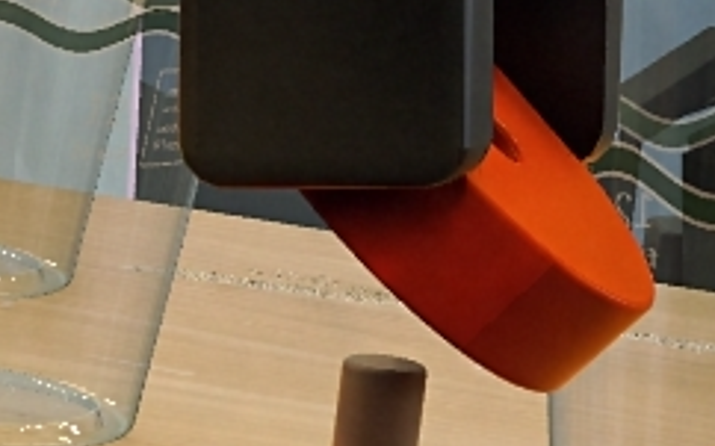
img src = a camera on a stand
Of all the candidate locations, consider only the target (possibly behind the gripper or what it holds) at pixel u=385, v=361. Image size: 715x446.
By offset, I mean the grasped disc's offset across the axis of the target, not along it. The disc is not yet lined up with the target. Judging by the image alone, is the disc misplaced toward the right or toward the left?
Toward the left
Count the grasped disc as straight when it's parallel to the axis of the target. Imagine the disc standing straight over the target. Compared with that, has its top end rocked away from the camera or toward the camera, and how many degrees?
Toward the camera, 8.3 degrees.
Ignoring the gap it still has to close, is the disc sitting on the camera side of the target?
Yes
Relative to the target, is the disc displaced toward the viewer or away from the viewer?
Toward the viewer
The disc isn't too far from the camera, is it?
No, it isn't.
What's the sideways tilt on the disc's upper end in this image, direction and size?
Right, 38.8°
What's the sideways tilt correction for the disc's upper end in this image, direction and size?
Left, 38.8°
